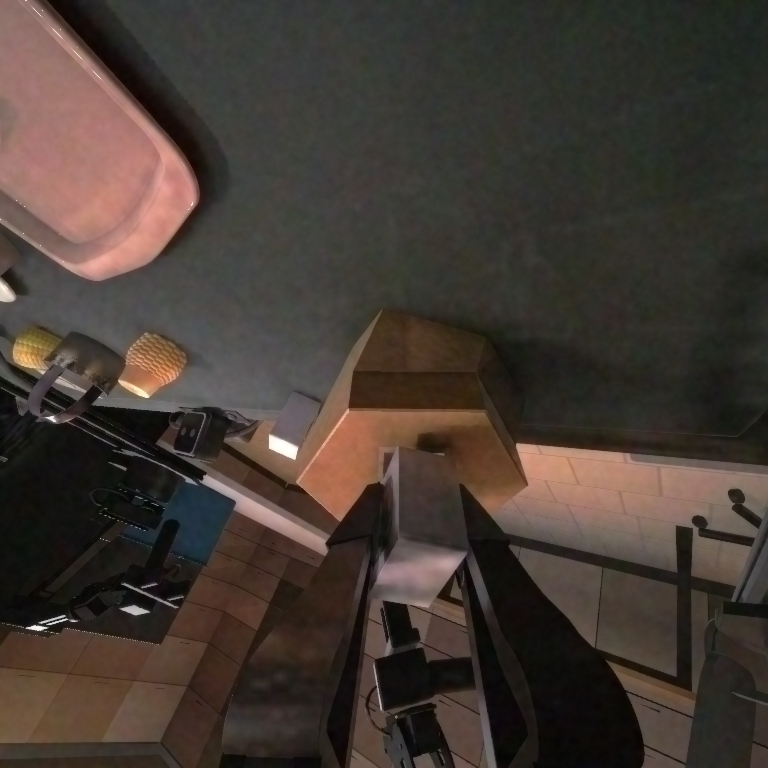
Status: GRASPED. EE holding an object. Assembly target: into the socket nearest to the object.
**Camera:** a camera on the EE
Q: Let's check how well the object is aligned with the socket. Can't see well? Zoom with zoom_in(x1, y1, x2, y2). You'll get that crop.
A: zoom_in(270, 390, 500, 620)
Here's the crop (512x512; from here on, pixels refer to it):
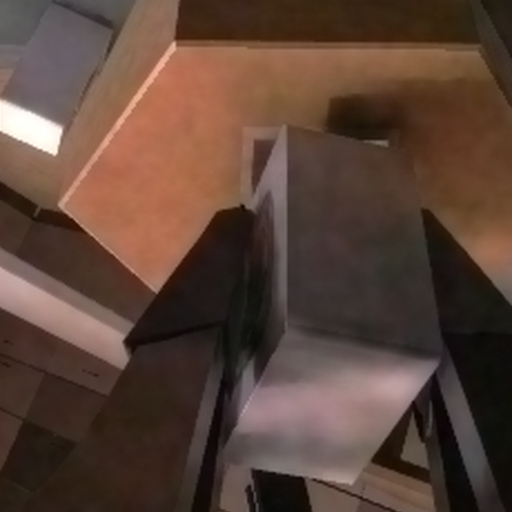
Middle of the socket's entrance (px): (315, 211)
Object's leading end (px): (313, 206)
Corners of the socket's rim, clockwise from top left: (250, 139), (391, 140), (371, 273), (251, 271)
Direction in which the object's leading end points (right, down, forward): [0.03, -0.58, 0.81]
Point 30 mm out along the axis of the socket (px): (323, 370)
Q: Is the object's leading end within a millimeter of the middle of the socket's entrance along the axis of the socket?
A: No
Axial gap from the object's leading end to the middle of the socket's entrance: 5.3 mm
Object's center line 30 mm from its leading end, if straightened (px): (321, 376)
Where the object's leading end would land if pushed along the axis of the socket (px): (312, 181)
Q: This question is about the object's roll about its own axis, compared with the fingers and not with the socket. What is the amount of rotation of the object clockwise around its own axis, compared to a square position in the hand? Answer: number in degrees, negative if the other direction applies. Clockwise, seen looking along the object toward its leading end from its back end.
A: 17
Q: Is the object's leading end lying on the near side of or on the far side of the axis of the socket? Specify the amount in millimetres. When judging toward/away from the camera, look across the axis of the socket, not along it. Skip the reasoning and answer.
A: Near side, 8.4 mm
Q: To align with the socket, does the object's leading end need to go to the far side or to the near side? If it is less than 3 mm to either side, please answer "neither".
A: Far side
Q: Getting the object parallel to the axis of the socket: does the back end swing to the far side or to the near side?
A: Far side
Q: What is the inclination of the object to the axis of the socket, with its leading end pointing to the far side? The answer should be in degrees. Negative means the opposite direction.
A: 3
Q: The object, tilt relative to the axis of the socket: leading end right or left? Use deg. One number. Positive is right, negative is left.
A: 0
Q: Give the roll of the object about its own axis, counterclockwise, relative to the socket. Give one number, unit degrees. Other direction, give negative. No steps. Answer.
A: -15
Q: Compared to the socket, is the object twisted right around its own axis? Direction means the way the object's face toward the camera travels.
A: Yes
